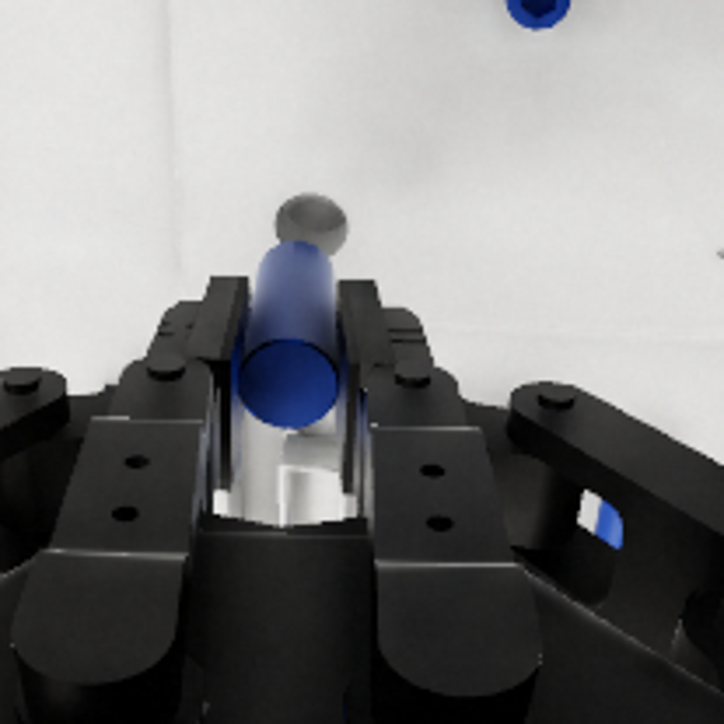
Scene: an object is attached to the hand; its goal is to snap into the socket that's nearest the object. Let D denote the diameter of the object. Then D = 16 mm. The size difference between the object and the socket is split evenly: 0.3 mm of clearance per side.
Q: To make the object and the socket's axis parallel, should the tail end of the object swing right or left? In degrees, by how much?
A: Left, 4 degrees
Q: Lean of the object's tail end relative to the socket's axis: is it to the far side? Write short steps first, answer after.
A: If it were straight, the object would be seen about 31° from end-on
It's seen about 20° from end-on
Its tail end leans 31 - 20 = 11° to the near side, so its leading end points to the far side
=> No
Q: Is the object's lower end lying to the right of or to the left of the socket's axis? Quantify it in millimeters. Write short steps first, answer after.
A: Leading end at (295, 276), socket at (311, 227)
Gap along the axis ≈ 22.3 mm
Pushed straight in, it lands at (308, 227)
Its miss has a component of 2.2 px left
Scale that way ≈ 4.41 px/mm
Offset = 2.2 / 4.41 = 0.5 mm
=> Left, 0.5 mm
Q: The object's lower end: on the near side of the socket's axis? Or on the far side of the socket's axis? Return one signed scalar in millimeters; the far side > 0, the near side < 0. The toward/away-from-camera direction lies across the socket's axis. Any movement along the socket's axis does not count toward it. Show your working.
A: Leading end at (295, 276), socket at (311, 227)
Gap along the axis ≈ 22.3 mm
Pushed straight in, it lands at (308, 227)
Its miss has a component of 1.4 px to the far side
Scale that way ≈ 3.9 px/mm
Offset = 1.4 / 3.9 = 0.4 mm
=> 0.4
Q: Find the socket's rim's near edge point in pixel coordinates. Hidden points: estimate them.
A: (320, 194)
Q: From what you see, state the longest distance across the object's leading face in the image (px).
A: 78 px
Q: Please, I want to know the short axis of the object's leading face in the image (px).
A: 72 px
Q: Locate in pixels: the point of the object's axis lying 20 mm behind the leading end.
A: (293, 314)
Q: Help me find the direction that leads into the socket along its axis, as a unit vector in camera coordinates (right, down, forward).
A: [0.14, -0.43, 0.89]
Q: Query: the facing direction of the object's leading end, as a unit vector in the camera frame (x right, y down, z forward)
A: [0.03, -0.27, 0.96]
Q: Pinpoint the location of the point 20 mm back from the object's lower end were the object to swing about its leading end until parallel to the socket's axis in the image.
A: (281, 330)
